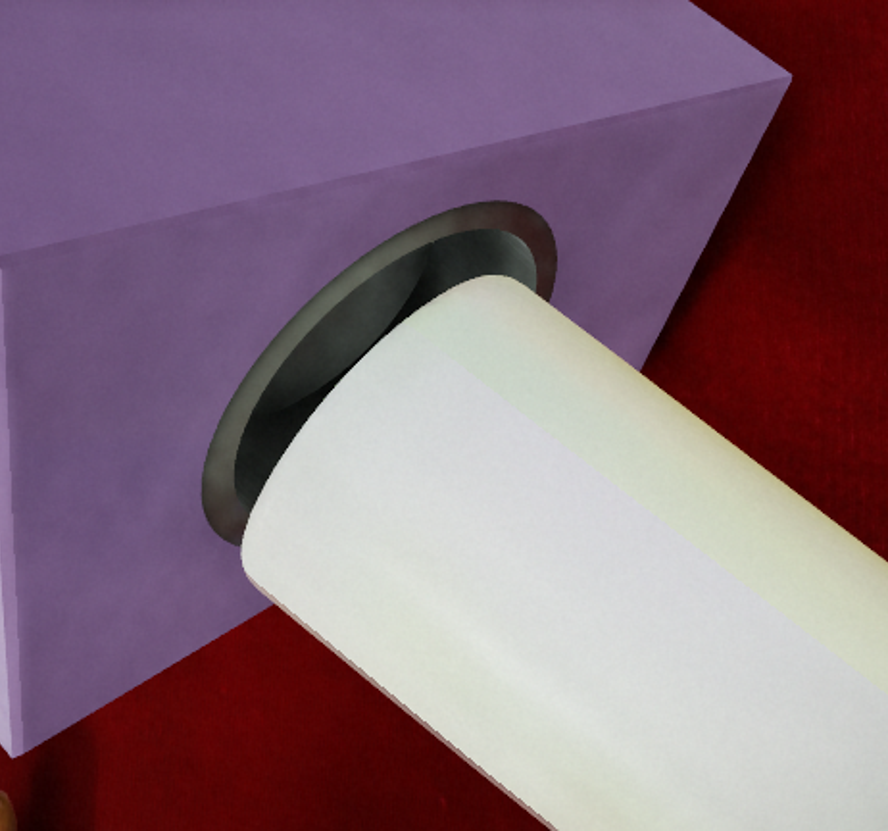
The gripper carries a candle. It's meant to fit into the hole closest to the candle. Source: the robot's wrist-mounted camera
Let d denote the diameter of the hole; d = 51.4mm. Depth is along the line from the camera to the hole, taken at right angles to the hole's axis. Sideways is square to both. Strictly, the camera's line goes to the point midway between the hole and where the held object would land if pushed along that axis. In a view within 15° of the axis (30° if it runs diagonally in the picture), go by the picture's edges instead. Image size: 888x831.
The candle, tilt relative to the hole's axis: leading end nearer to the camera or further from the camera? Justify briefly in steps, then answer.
If it were straight, the candle would be seen about 65° from end-on
It's seen about 72° from end-on
Its tail end leans 72 - 65 = 7° further from the camera, so its leading end points nearer to the camera
Final answer: nearer
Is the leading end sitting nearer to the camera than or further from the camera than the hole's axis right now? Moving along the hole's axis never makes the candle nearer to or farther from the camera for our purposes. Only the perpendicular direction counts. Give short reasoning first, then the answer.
Leading end at (388, 425), hole at (401, 383)
Gap along the axis ≈ 6.9 mm
Pushed straight in, it lands at (352, 391)
Its miss has a component of 28.7 px nearer to the camera
Scale that way ≈ 3.51 px/mm
Offset = 28.7 / 3.51 = 8.2 mm
Final answer: nearer
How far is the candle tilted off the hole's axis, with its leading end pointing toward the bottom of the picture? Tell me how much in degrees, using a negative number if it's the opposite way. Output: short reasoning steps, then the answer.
Leading end at (388, 425)
50 mm back along its center line: (704, 675)
If it were straight, that would be at (682, 704)
The difference has a component of 35.3 px toward the top of the picture
At about 8.67 px/mm, that's 35.3 / 8.67 = 4.1 mm
Its tail end leans asin(4.1 / 50) = 5° that way, so its leading end points toward the bottom of the picture
Final answer: 5
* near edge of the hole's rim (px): (328, 309)
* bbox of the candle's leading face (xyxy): [235, 268, 514, 580]
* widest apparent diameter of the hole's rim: 387 px
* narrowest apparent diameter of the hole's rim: 173 px
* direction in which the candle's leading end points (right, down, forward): [-0.79, -0.60, 0.10]
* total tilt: 8°
